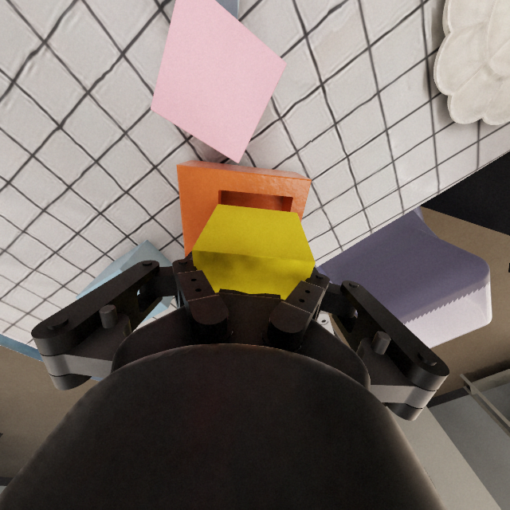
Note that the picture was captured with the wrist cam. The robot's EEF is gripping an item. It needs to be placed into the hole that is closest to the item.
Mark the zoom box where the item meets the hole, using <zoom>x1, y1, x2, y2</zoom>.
<zoom>190, 150, 340, 300</zoom>
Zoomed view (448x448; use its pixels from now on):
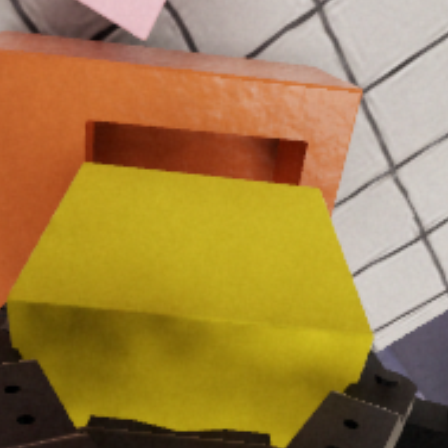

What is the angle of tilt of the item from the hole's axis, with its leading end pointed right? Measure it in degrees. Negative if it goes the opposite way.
+8

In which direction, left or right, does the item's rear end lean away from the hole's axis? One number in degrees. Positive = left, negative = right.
+8

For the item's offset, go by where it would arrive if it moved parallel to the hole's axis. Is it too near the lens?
No

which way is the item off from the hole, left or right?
left

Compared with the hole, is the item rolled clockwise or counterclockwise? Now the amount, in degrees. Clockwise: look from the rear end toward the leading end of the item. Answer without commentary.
1 degree counterclockwise

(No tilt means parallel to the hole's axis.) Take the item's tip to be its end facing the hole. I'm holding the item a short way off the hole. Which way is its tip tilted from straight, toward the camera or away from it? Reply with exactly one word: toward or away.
toward

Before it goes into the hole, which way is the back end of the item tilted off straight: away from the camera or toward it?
The back end is tilted 4° away from the camera.

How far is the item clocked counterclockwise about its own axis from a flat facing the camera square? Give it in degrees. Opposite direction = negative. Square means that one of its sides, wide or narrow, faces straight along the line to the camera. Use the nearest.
-1

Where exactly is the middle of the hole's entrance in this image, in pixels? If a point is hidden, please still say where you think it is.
(188, 235)

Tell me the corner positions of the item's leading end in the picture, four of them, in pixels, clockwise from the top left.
(82, 160), (320, 187), (276, 364), (87, 344)

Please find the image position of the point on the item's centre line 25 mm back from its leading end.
(187, 319)

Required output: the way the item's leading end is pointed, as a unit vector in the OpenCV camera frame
[0.04, -0.59, 0.81]

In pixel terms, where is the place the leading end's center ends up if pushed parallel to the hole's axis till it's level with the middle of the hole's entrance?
(187, 255)

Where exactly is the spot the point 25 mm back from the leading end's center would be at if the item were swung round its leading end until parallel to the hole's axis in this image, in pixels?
(197, 313)
